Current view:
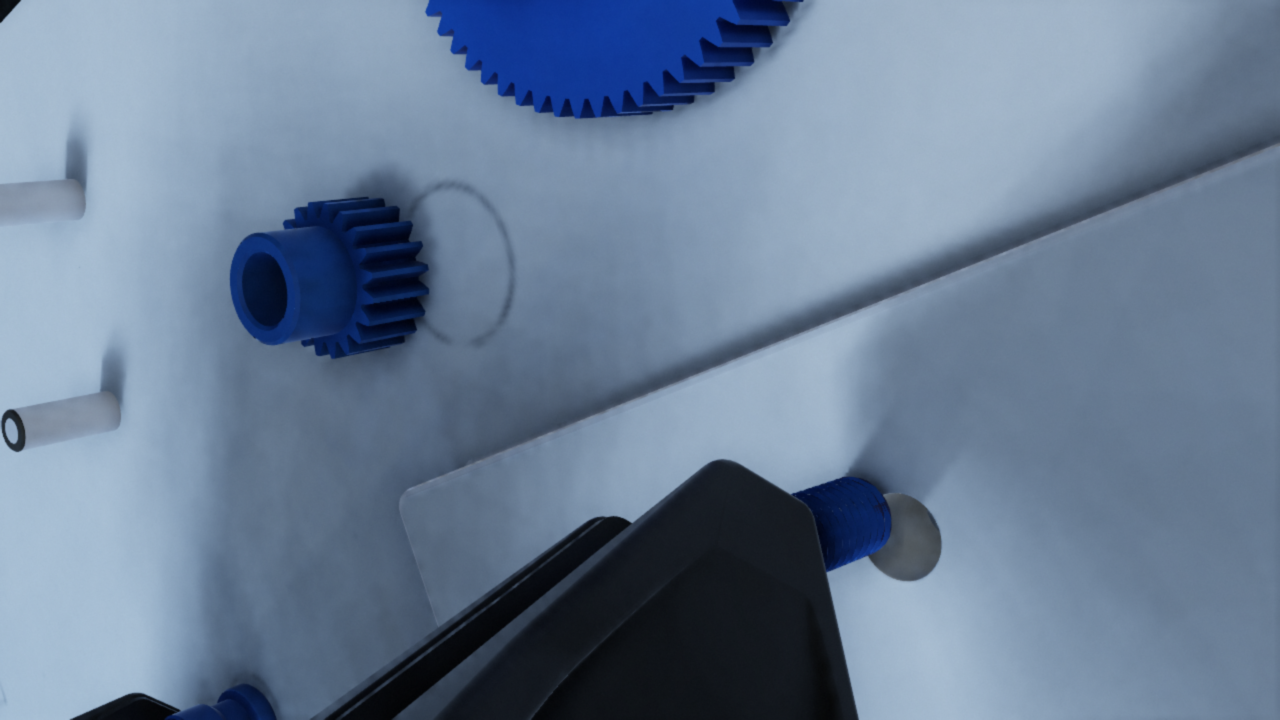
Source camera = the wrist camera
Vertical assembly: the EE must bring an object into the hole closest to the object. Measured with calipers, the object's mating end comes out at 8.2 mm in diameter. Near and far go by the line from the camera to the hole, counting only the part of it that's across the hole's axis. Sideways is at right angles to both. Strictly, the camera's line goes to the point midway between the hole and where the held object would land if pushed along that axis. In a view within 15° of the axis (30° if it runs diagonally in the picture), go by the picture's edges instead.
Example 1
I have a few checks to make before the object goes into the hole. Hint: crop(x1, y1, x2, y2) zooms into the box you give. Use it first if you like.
crop(740, 420, 960, 640)
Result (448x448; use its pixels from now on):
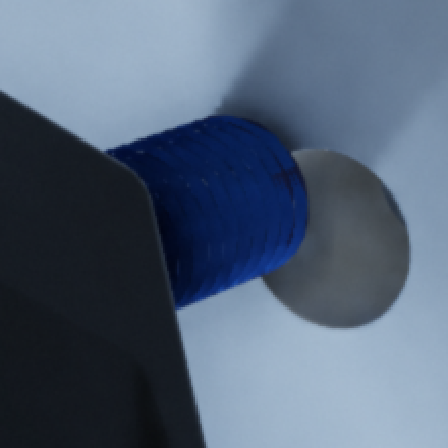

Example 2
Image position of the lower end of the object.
[238, 194]

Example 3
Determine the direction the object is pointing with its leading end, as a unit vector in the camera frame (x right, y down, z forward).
[0.65, -0.11, 0.75]

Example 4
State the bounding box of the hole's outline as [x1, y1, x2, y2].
[246, 151, 407, 327]

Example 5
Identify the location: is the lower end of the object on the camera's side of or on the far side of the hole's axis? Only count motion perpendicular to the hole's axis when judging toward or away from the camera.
Far side

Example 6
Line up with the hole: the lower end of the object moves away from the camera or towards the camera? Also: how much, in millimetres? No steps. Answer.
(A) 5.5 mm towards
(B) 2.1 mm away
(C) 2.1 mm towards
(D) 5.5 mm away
C

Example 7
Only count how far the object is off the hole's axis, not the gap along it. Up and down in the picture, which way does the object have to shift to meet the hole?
Down

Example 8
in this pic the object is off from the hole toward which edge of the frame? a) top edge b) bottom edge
a

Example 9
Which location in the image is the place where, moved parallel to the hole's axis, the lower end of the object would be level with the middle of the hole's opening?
[257, 185]

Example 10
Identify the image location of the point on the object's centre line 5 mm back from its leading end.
[184, 214]

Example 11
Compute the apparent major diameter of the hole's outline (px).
184 px

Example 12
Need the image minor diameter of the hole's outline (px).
149 px

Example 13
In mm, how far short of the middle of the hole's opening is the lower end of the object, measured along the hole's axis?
1.9 mm

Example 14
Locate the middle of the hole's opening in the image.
[325, 239]

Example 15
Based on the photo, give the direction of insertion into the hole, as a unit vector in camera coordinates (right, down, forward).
[0.63, -0.16, 0.76]

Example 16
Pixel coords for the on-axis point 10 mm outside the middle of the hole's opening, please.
[221, 294]
